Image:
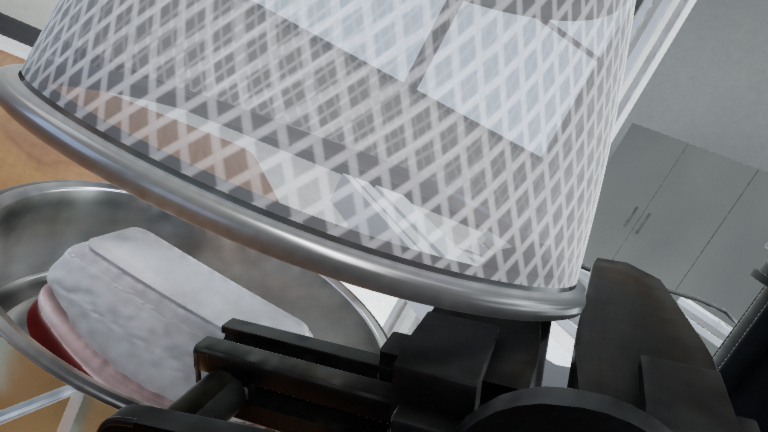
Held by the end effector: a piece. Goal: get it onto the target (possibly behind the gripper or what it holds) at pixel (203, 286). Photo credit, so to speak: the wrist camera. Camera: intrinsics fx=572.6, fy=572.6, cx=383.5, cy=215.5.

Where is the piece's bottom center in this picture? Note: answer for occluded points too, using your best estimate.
(318, 189)
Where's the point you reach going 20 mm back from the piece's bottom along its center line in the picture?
(353, 95)
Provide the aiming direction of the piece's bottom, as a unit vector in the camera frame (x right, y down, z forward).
[-0.37, 0.91, 0.17]
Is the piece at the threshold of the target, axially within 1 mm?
no
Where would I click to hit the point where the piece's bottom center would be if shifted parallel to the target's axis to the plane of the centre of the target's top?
(252, 319)
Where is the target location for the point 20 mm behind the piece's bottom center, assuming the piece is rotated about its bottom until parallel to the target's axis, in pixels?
(363, 100)
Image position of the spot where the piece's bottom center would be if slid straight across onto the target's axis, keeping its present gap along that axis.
(265, 157)
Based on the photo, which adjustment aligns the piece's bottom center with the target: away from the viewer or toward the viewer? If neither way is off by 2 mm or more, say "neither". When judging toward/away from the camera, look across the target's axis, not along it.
away
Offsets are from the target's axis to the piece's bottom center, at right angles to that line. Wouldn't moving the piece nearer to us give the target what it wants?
No
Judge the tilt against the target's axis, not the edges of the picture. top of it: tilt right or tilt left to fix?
right
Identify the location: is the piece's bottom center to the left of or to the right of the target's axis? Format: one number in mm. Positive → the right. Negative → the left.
12.3
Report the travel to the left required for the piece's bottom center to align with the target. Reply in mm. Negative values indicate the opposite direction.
12.3
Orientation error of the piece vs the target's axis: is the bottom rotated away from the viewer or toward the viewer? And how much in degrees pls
toward, 3.7 degrees
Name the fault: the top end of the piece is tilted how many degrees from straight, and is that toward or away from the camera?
3.7 degrees away from the camera
